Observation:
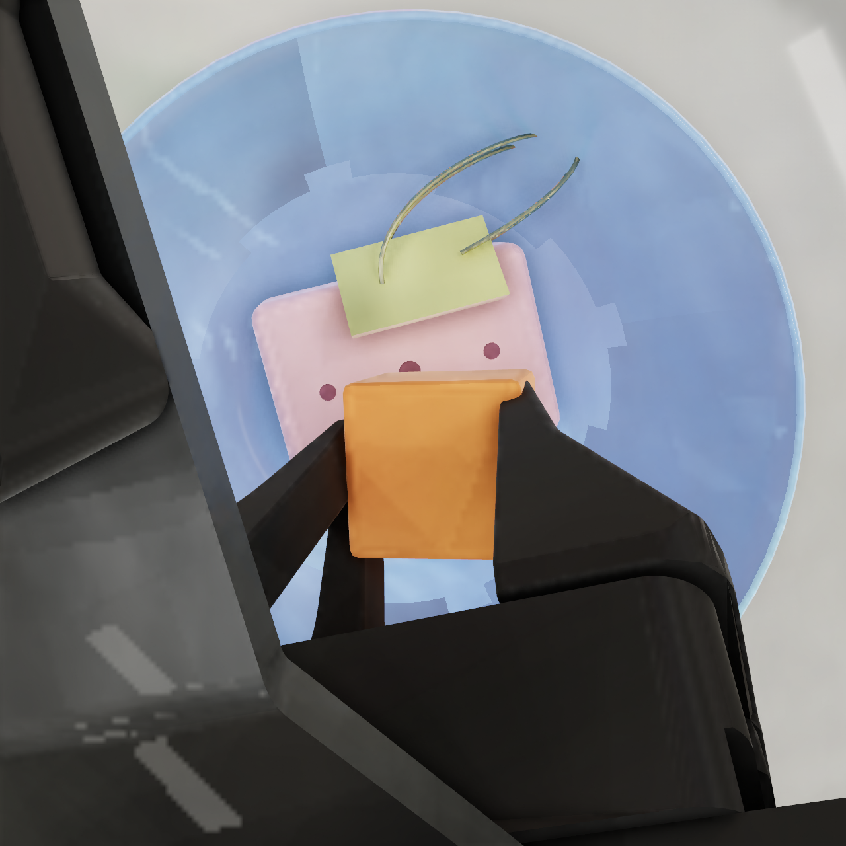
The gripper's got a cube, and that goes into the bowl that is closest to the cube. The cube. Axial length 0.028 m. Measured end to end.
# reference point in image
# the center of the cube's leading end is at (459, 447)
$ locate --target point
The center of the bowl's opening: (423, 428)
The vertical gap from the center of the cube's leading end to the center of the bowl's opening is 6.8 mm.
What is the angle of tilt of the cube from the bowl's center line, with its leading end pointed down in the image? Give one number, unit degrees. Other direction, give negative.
1
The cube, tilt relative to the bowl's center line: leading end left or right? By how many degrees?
right, 17°
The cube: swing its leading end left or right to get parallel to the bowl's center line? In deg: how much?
left, 17°
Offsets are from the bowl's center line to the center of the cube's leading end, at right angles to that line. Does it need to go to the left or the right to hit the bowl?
left
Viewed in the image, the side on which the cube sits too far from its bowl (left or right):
Right
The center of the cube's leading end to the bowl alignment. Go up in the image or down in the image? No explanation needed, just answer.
up
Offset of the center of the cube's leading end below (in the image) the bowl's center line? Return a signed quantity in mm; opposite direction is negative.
2.6
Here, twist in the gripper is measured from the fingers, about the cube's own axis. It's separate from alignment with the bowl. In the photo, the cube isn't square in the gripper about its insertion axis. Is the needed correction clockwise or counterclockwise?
Counterclockwise
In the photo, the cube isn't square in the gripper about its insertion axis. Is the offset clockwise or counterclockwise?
Clockwise
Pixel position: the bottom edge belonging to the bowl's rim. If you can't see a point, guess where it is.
(423, 794)
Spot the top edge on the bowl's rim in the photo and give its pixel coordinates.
(423, 19)
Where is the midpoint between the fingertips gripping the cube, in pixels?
(439, 429)
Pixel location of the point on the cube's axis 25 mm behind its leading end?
(434, 469)
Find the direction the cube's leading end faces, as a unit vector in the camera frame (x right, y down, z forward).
[0.19, -0.11, 0.97]
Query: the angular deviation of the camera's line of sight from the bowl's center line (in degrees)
10°
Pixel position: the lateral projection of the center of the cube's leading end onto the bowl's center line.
(427, 433)
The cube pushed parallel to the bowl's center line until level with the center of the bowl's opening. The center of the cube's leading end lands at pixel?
(454, 441)
